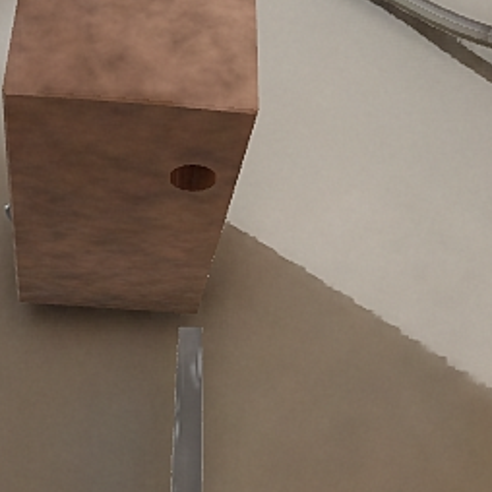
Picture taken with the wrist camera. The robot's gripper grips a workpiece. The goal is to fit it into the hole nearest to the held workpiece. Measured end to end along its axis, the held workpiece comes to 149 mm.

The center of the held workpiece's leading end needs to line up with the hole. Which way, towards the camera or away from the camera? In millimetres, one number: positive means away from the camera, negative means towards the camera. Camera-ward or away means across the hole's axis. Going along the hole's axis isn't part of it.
-6
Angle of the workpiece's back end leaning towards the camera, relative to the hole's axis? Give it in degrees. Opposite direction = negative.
-1.2
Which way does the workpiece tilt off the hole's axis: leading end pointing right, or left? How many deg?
0.2° right
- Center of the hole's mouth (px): [193, 178]
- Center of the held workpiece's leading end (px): [190, 327]
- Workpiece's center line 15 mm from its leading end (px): [188, 408]
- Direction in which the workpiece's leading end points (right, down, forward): [0.02, -0.93, 0.36]
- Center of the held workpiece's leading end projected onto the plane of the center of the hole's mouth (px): [193, 195]
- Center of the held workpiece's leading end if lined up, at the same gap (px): [190, 312]
